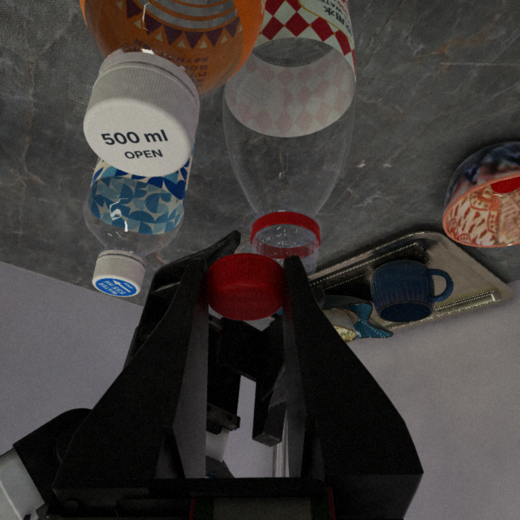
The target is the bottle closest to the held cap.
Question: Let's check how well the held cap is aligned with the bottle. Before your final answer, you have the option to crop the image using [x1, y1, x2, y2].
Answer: [80, 120, 350, 390]
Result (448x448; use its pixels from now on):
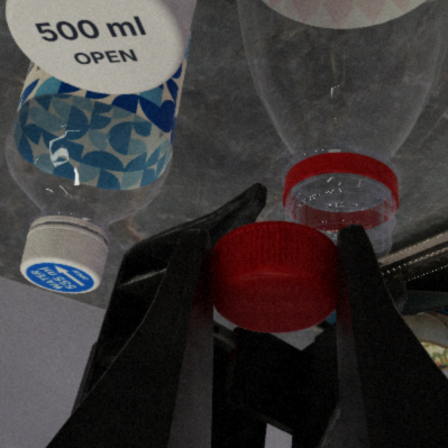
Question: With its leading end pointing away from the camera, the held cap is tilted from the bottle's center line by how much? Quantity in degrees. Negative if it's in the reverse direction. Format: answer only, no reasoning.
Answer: 6
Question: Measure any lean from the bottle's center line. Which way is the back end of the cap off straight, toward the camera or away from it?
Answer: Toward the camera, by 6°.
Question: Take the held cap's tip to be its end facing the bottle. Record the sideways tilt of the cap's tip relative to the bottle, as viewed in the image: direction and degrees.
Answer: Left, 3°
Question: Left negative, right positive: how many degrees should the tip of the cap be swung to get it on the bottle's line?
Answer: 3°
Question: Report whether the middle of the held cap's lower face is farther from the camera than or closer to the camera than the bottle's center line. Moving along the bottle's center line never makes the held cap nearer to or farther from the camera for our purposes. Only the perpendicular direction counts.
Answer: closer
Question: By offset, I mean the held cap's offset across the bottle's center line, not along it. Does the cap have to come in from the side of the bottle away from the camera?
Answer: No
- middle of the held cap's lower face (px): (275, 258)
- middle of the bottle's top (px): (339, 246)
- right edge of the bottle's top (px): (391, 249)
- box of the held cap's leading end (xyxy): [212, 220, 338, 290]
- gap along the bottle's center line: 5.6 mm
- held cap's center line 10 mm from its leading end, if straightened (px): (272, 298)
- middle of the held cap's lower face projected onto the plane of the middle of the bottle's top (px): (277, 236)
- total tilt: 7°
